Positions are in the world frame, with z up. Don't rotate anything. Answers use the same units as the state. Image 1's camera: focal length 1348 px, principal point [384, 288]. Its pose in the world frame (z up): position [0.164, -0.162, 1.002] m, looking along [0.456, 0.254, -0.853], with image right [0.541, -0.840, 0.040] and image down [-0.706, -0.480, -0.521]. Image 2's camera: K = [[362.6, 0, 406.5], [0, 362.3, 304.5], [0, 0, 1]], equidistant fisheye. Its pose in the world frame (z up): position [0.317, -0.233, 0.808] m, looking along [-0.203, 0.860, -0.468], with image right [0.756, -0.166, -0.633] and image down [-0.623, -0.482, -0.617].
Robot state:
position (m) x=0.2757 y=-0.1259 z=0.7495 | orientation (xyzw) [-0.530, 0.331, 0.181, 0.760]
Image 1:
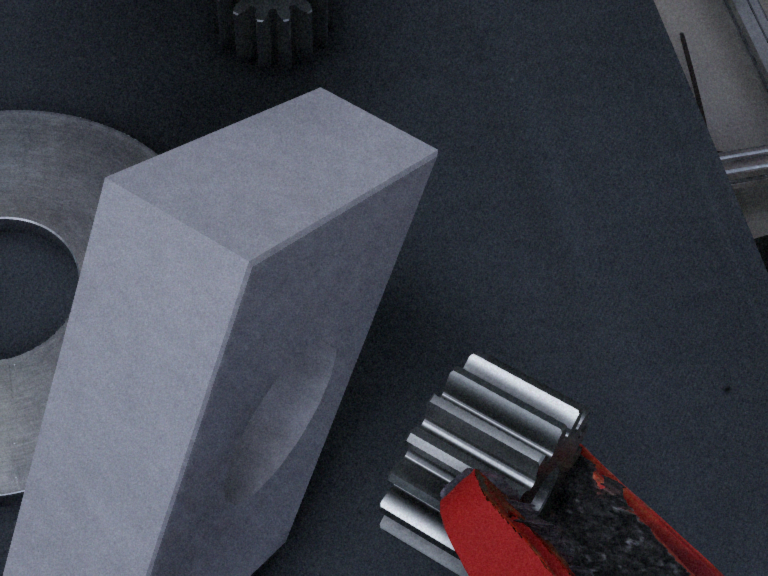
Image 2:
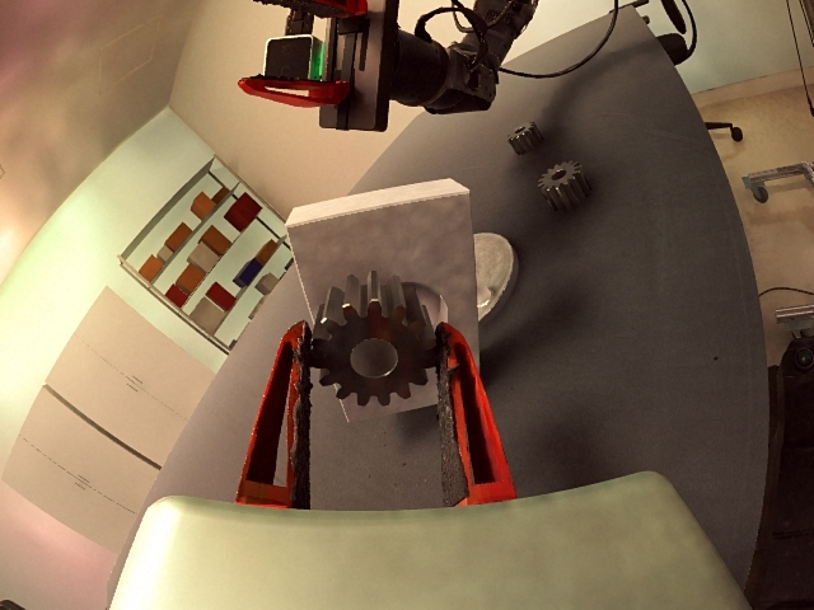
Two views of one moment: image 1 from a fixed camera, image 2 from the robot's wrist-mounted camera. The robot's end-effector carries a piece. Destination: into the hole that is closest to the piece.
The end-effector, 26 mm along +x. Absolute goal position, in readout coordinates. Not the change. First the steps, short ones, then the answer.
Now at x=0.2757 y=-0.1259 z=0.7495
Move by x=0.0260 y=0.0000 z=0.0000
x: 0.2757 + 0.0260 = 0.3017
y: -0.1259 + 0.0000 = -0.1259
z: 0.7495 + 0.0000 = 0.7495
=> x=0.3017 y=-0.1259 z=0.7495
